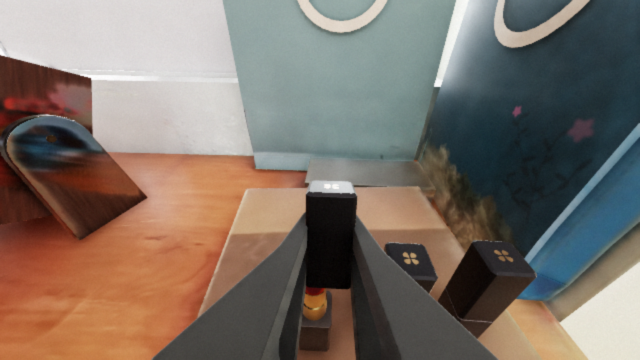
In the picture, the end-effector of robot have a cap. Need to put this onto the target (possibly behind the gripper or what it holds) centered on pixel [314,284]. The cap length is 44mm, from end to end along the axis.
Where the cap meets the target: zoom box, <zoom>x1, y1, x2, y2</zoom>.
<zoom>230, 180, 410, 360</zoom>
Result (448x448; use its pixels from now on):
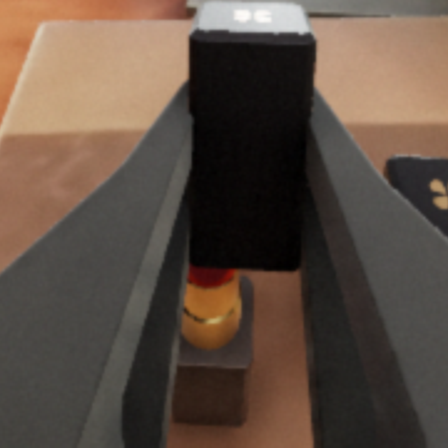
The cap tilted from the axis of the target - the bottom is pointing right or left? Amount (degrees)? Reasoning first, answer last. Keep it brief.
Bottom at x=244, y=231
30 mm back along its center line: x=249, y=89
If it were straight, that would be at x=250, y=122
The difference has a component of 0.2 px right
At about 5.78 px/mm, that's 0.2 / 5.78 = 0.0 mm
Its rear end leans asin(0.0 / 30) = 0° that way
So: 0 degrees
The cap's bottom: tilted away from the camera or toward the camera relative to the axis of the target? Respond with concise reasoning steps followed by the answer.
If it were straight, the cap would be seen about 33° from end-on
It's seen about 52° from end-on
Its rear end leans 52 - 33 = 19° away from the camera, so its bottom points toward the camera
So: toward
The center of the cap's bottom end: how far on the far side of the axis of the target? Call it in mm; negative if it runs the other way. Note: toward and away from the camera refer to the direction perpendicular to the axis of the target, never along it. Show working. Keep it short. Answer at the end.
Bottom at x=244, y=231, target at x=209, y=259
Gap along the axis ≈ 14.1 mm
Pushed straight on, it lands at x=242, y=271
Its miss has a component of 10.2 px toward the camera
Scale that way ≈ 4.54 px/mm
Offset = 10.2 / 4.54 = 2.2 mm
So: -2.2
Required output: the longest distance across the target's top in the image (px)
62 px
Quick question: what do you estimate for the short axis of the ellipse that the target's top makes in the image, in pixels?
57 px
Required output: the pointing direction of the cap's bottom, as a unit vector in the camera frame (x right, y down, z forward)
[-0.02, 0.97, 0.26]
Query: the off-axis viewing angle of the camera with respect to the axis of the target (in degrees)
31 degrees
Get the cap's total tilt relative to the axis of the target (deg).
19 degrees
